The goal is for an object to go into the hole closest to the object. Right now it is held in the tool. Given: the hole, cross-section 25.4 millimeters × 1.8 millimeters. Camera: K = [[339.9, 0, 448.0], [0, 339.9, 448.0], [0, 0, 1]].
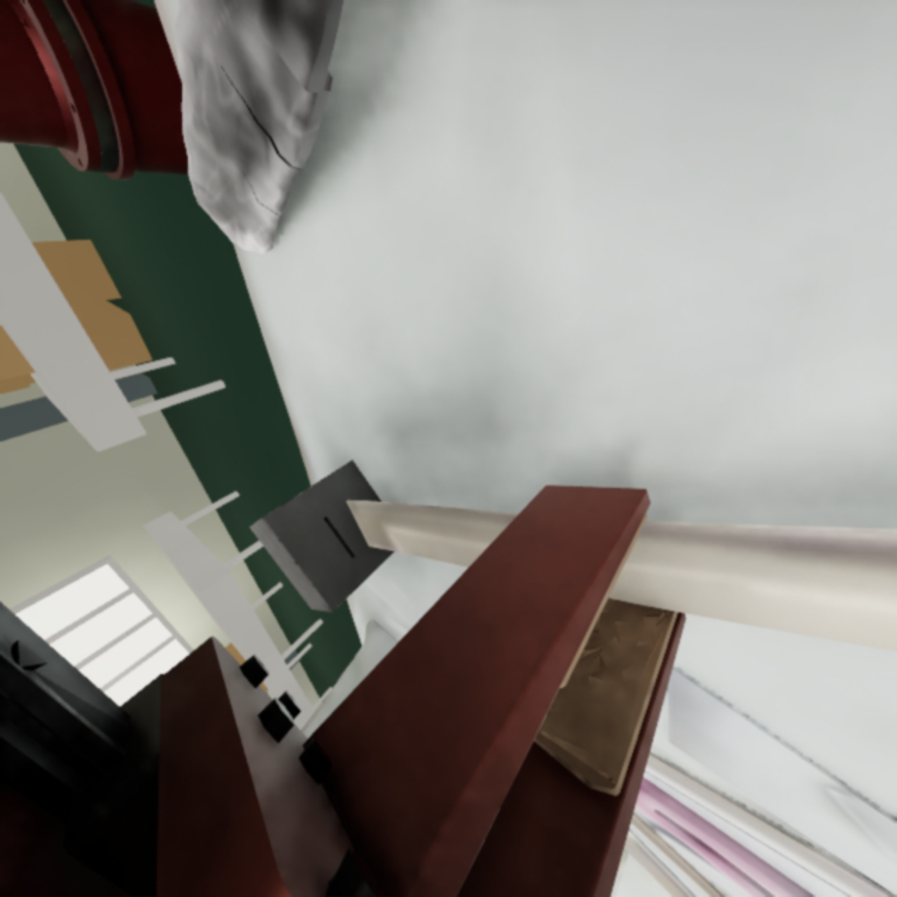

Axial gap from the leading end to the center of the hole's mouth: 18.0 mm
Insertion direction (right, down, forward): [-0.60, 0.30, 0.74]
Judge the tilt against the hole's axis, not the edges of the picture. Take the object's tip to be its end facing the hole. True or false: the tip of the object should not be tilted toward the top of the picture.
True
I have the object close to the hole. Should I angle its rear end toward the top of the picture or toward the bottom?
Top
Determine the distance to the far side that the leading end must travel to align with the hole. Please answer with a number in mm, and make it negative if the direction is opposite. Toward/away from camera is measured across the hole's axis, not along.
-3.4
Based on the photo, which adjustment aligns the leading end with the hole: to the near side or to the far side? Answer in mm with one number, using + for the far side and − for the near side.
-3.4
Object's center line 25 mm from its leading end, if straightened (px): (382, 515)
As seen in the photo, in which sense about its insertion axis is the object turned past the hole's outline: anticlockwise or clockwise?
clockwise
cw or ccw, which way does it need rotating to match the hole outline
ccw
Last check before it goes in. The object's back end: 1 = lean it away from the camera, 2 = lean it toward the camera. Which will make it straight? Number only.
2
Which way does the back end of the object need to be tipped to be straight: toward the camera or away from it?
The back end needs to be tipped toward the camera.
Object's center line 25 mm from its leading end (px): (388, 527)
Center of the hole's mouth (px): (339, 537)
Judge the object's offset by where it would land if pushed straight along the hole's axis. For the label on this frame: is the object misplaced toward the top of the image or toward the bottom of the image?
Top
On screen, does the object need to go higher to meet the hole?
No
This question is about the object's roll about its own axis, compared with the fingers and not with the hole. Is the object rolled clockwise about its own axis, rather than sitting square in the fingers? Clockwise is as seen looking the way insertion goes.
Yes
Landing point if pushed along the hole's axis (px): (344, 528)
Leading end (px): (358, 523)
